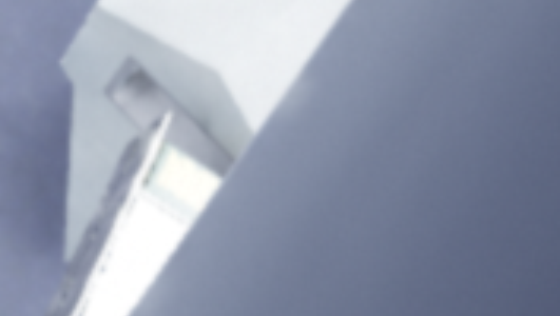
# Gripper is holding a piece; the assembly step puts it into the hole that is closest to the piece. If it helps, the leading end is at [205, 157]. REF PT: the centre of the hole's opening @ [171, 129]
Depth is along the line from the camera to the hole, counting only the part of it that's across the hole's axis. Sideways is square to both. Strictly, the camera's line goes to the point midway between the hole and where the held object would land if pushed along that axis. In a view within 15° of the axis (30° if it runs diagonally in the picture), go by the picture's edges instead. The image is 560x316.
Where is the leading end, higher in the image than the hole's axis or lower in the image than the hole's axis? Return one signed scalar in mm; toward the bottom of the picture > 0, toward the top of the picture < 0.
4.4

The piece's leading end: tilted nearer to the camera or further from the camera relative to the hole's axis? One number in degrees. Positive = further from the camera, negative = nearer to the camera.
10

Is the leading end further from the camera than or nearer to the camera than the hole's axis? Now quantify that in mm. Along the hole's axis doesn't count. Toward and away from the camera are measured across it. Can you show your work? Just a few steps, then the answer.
Leading end at [205, 157], hole at [171, 129]
Gap along the axis ≈ 3.3 mm
Pushed straight in, it lands at [226, 137]
Its miss has a component of 34.4 px nearer to the camera
Scale that way ≈ 4.39 px/mm
Offset = 34.4 / 4.39 = 7.8 mm
Answer: 7.8 mm nearer

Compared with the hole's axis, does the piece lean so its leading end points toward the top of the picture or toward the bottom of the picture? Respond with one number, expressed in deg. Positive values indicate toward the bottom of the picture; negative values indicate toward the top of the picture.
-18

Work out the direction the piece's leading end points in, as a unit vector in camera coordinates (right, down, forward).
[0.38, -0.75, 0.55]

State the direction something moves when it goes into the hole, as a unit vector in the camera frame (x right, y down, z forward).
[0.68, -0.62, 0.40]

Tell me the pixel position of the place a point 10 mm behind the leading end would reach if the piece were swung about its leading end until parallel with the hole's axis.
[138, 221]

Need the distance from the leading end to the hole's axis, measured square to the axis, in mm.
9.0
